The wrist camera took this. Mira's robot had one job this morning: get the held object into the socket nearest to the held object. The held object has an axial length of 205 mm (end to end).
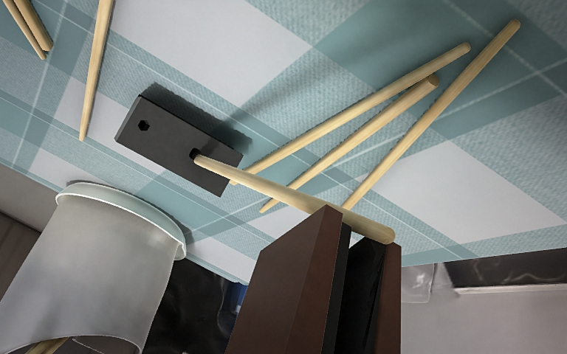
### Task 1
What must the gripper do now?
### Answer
Shift the held object 1.3 mm left and 2.6 mm up in the image. Then guide it straight in.

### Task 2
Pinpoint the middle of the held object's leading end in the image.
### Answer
(199, 160)

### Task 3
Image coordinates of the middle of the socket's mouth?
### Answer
(195, 154)

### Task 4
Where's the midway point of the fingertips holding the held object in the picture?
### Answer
(327, 252)

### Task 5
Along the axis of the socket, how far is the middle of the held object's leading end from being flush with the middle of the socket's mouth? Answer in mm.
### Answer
Hard to tell when looking along the axis: roughly 0 to 20 mm. A side view would help.

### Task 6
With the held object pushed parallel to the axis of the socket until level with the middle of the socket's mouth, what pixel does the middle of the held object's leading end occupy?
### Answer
(198, 159)
